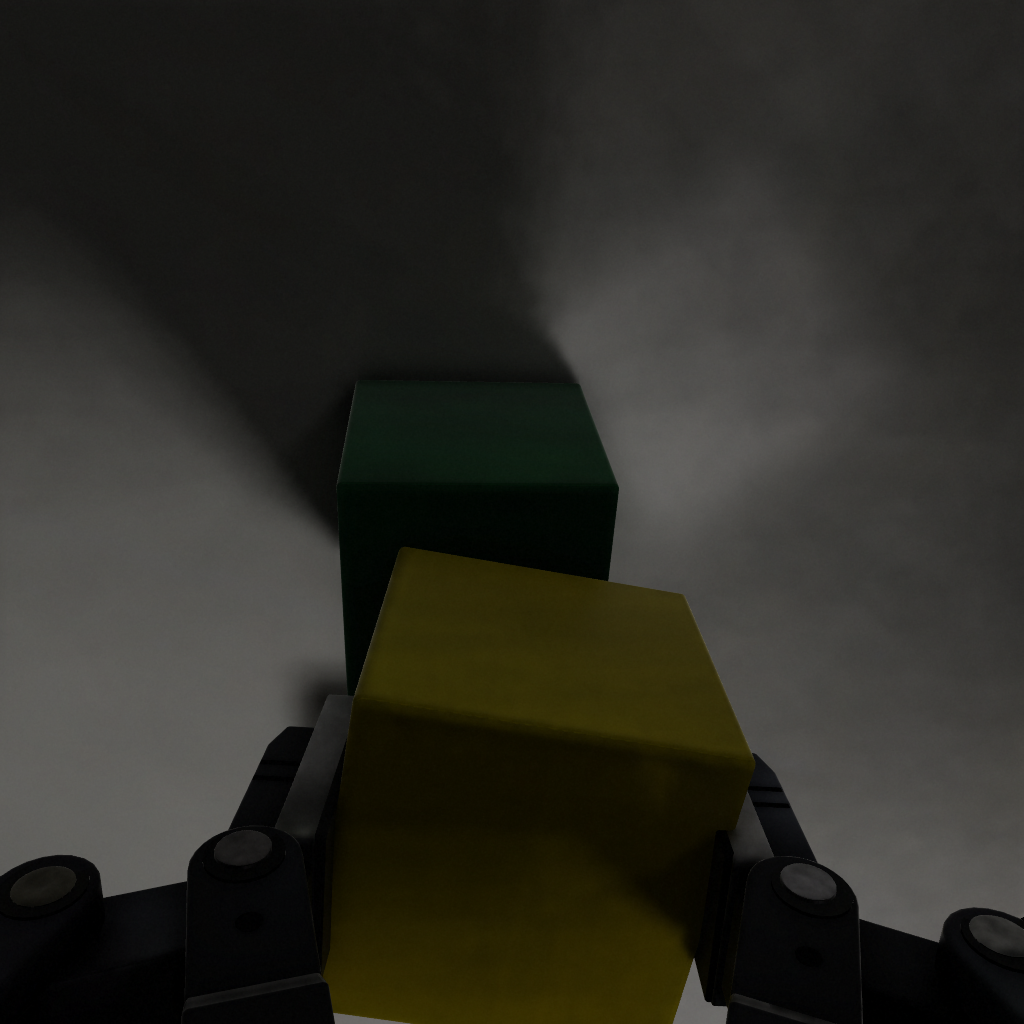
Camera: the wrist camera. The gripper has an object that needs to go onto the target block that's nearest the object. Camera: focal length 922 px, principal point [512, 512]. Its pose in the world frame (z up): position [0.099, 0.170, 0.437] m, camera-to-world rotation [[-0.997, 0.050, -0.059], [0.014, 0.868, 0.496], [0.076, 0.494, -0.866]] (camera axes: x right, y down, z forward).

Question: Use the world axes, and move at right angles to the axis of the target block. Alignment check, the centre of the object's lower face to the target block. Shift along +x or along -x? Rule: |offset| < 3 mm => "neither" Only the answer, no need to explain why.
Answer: +x

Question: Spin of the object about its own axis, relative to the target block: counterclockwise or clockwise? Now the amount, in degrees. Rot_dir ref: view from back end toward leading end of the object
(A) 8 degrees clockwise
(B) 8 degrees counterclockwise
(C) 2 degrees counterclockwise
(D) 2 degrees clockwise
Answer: A

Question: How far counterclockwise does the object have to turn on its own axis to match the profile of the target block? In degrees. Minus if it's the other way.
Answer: 8

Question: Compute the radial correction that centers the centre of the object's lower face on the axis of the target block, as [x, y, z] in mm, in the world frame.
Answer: [6.5, -9.9, 0.0]

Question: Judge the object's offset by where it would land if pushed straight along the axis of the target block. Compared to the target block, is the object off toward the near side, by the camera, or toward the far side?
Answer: Toward the far side, 10.3 mm.

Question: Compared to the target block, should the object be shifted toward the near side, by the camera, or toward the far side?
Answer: Toward the near side, 10.3 mm.

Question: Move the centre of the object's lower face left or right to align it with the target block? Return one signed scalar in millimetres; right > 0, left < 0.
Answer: -5.9

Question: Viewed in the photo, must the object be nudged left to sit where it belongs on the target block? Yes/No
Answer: Yes

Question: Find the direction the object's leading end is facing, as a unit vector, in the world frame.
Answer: [-0.07, 0.18, -0.98]

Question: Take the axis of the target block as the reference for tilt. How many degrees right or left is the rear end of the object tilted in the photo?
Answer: 4° left.

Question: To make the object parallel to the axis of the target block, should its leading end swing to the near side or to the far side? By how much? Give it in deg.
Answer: near side, 11 degrees

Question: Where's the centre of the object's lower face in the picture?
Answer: [517, 694]

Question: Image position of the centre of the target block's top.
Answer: [475, 602]

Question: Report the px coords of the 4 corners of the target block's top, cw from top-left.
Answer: [334, 483], [621, 485], [595, 703], [346, 707]

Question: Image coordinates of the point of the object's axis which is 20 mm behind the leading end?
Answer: [518, 760]

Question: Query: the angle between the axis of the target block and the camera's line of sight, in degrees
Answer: 35 degrees

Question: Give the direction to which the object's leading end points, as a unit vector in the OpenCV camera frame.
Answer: [0.00, -0.33, 0.94]

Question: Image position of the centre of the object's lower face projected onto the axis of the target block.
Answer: [479, 652]

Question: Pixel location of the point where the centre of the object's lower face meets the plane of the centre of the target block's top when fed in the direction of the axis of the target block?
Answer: [511, 643]
